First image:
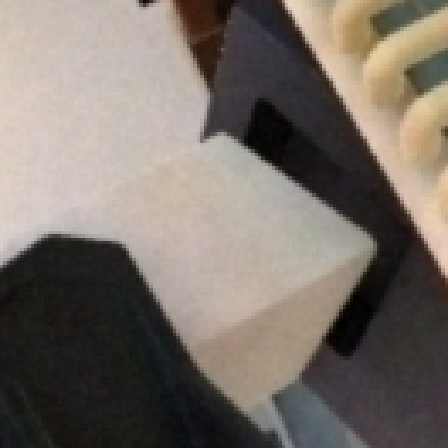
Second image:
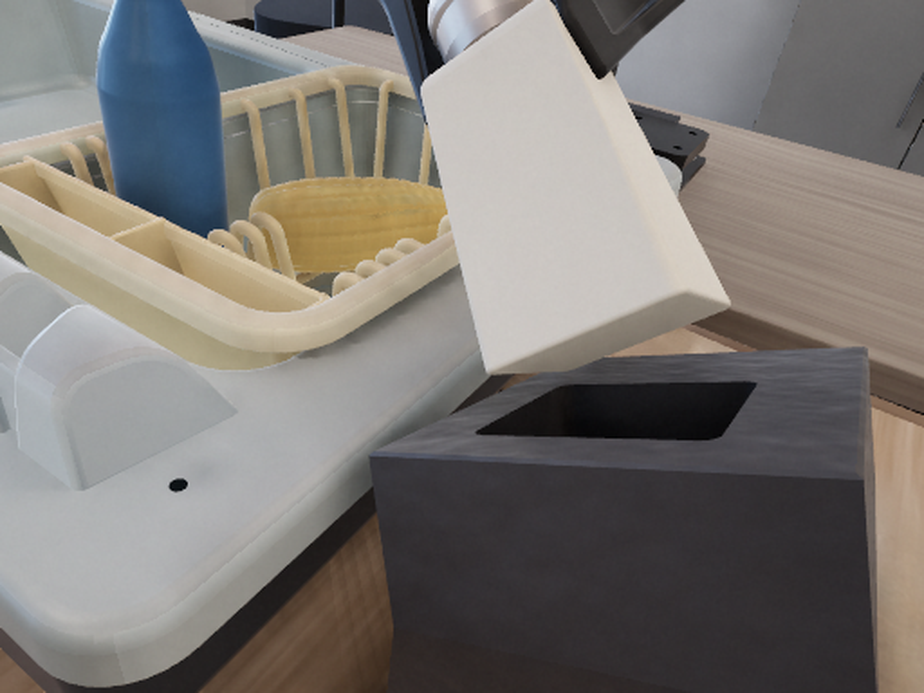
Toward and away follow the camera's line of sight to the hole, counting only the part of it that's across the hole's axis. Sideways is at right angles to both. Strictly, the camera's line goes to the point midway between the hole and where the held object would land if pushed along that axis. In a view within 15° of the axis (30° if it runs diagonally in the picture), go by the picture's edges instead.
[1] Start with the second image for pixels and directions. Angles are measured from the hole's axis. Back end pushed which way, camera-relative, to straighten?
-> Toward the camera.
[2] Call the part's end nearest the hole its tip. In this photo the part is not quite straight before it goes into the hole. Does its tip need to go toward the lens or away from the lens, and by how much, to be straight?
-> Away from the lens, 14°
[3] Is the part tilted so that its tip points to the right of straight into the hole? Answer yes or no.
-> yes
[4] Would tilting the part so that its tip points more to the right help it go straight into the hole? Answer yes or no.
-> no
